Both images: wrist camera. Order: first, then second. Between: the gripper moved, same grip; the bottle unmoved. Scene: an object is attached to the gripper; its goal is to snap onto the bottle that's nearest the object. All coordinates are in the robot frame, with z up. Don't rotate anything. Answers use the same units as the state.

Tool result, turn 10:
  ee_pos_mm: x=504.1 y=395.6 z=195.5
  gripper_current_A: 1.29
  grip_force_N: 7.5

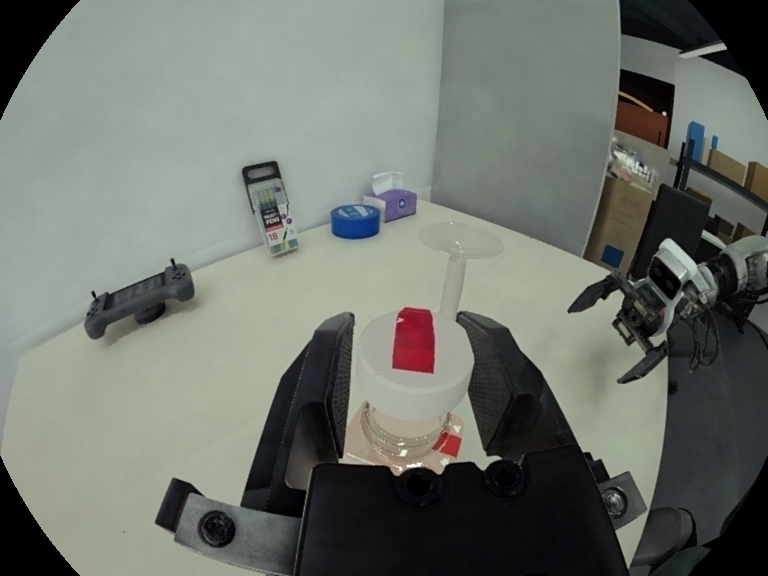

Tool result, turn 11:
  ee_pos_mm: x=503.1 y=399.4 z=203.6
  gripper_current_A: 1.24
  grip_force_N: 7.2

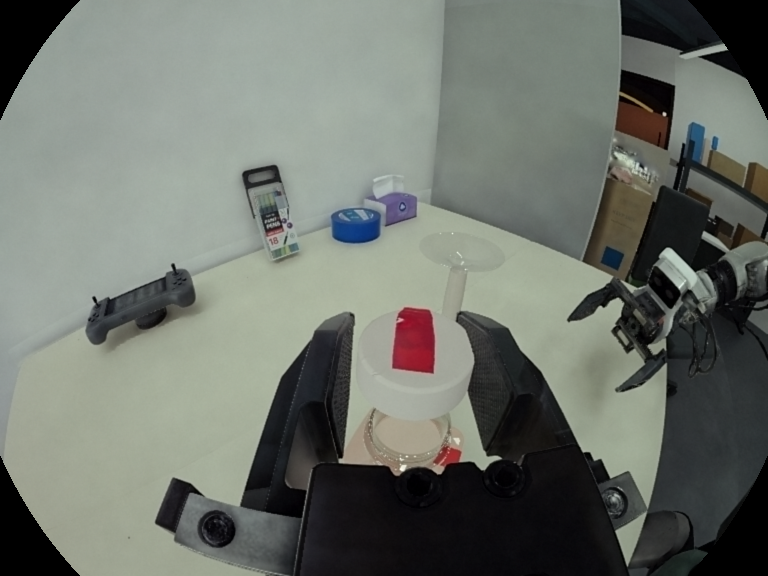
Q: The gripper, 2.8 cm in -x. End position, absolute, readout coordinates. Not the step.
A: x=475.1 y=399.4 z=203.6
